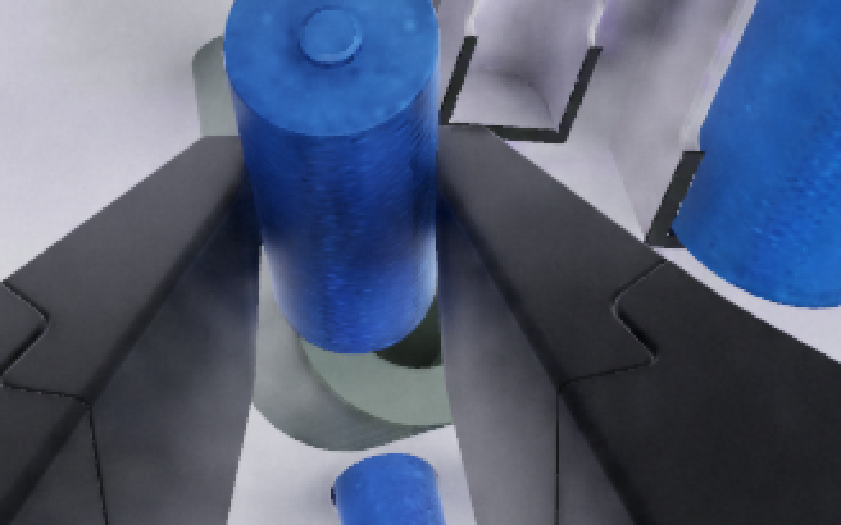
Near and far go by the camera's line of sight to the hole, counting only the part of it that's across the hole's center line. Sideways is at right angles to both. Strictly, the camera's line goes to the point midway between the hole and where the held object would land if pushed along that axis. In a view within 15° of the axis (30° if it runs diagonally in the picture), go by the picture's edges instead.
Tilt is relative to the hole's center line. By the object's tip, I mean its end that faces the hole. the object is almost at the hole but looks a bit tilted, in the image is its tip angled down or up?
its tip is angled down.
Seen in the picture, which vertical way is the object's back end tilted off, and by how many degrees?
Up, 17°
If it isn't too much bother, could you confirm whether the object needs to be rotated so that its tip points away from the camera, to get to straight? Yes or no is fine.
No
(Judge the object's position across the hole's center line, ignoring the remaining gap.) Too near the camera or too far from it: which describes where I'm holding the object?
Too near the camera.
